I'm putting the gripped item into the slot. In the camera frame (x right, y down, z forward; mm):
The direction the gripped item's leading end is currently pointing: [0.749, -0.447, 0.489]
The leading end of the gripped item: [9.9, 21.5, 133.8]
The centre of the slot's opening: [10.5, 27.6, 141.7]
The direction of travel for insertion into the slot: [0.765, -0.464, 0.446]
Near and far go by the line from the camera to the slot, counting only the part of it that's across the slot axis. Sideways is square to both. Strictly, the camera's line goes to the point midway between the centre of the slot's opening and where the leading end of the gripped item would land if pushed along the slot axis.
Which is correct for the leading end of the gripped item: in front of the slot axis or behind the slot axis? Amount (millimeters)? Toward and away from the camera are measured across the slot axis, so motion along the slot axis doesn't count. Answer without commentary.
in front, 9.2 mm
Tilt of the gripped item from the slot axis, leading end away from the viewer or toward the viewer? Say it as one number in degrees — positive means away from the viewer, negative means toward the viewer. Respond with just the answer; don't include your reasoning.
+3
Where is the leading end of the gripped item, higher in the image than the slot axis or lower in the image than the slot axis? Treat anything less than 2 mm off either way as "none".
higher
